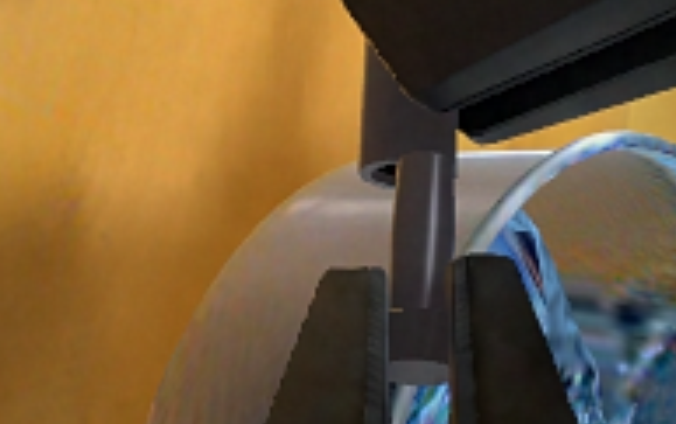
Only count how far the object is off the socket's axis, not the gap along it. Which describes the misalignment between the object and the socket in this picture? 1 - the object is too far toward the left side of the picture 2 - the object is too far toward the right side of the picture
2
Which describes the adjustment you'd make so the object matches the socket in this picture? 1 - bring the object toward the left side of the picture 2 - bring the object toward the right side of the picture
1
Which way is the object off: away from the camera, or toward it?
toward
